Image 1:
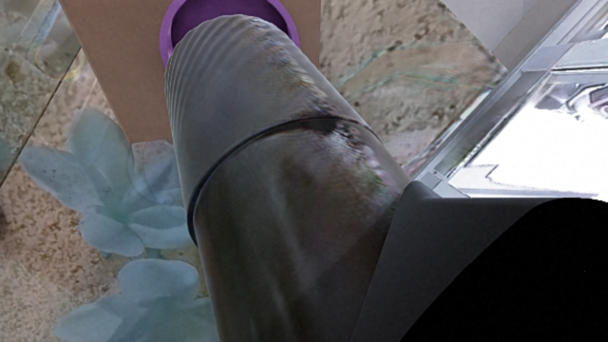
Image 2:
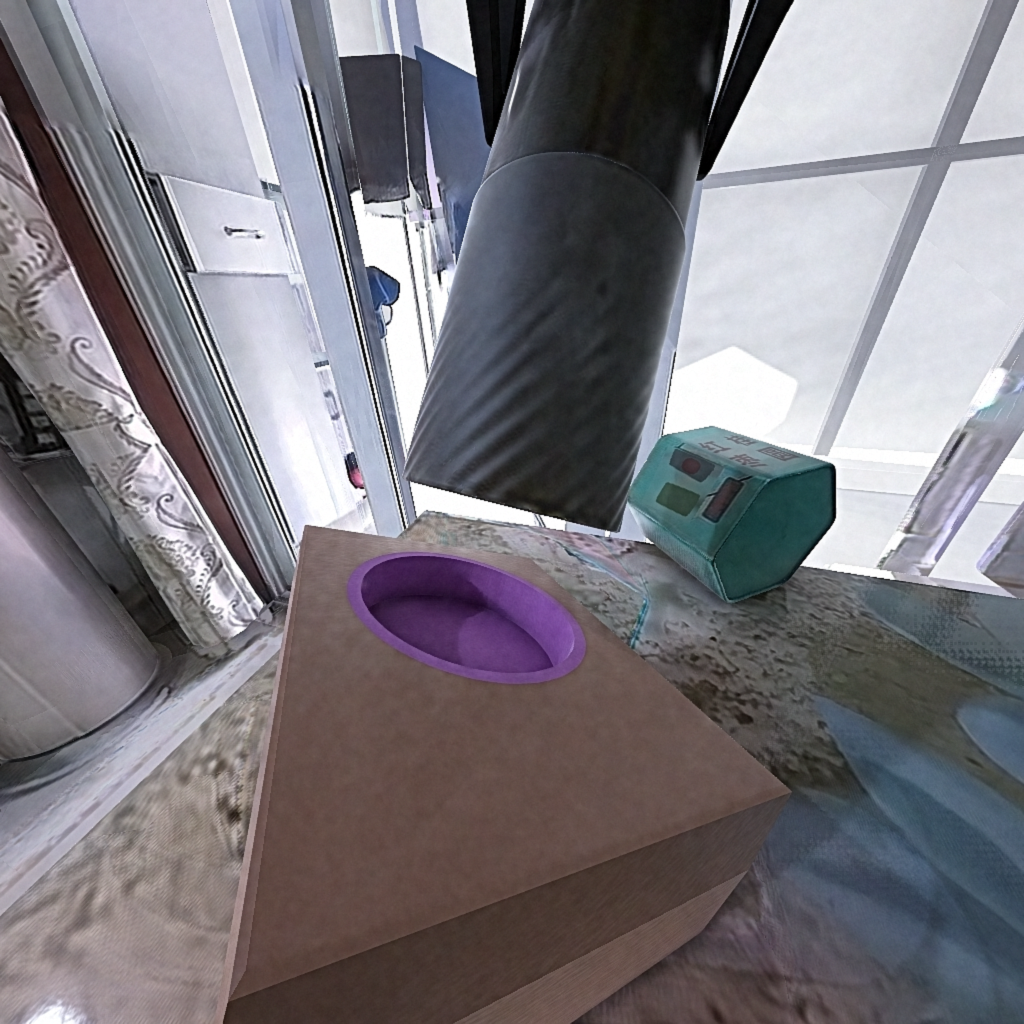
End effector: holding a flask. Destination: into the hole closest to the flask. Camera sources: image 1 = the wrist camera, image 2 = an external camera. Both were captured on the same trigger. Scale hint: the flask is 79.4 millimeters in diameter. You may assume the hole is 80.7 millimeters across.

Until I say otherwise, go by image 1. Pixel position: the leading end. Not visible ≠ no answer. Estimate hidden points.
[239, 88]
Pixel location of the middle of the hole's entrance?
[233, 56]
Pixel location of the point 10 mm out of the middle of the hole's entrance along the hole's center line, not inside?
[234, 62]
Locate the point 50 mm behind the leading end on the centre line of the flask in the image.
[264, 137]
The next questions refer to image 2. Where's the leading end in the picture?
[510, 506]
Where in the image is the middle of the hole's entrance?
[472, 601]
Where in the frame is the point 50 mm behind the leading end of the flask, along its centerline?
[543, 374]
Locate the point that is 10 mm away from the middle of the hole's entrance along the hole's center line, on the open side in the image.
[480, 577]
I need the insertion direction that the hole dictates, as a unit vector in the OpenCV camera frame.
[-0.31, 0.93, 0.18]
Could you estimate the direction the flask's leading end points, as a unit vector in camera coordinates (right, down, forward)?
[-0.24, 0.97, 0.02]
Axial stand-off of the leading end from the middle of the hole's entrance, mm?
38.6 mm
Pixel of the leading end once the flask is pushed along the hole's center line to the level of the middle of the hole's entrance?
[480, 599]
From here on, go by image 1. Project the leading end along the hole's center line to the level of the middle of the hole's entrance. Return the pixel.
[236, 61]
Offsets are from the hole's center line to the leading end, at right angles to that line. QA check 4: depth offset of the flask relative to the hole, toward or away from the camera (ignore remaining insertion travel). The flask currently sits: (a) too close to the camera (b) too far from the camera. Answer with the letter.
b
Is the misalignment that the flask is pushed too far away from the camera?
Yes
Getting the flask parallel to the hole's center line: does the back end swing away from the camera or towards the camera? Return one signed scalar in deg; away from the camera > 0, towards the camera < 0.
0
